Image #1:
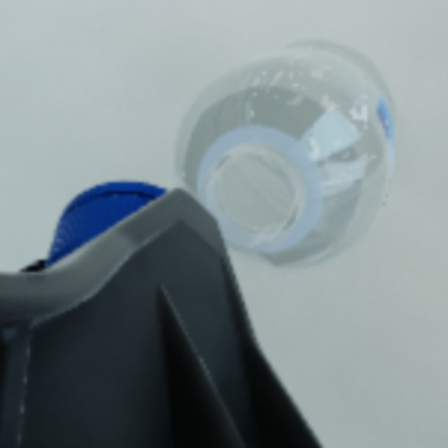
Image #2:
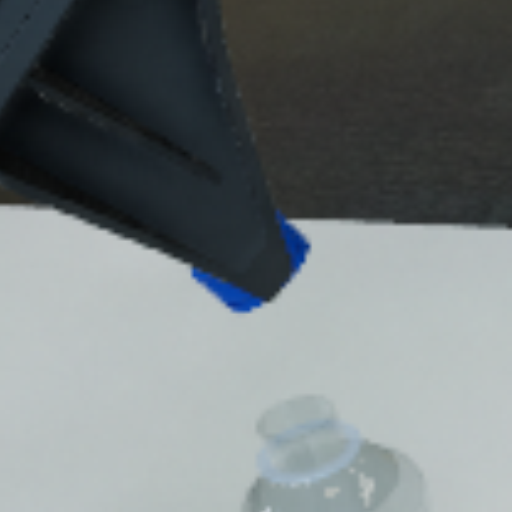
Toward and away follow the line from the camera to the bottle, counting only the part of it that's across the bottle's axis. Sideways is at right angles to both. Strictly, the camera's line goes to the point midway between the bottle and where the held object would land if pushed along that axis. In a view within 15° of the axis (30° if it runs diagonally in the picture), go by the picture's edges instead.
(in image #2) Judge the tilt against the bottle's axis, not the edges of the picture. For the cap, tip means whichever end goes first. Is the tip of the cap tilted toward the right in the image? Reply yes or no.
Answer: yes
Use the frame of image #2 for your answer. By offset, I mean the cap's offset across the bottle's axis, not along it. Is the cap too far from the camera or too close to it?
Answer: Too far from the camera, by 9.6 mm.
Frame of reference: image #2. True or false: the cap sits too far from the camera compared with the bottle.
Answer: True
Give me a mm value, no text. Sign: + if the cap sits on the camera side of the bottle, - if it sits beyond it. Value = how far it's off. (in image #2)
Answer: -9.6
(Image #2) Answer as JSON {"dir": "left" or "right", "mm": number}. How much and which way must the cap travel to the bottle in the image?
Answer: {"dir": "left", "mm": 8.8}
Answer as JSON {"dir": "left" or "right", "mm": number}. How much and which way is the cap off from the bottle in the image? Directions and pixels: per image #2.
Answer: {"dir": "right", "mm": 8.8}
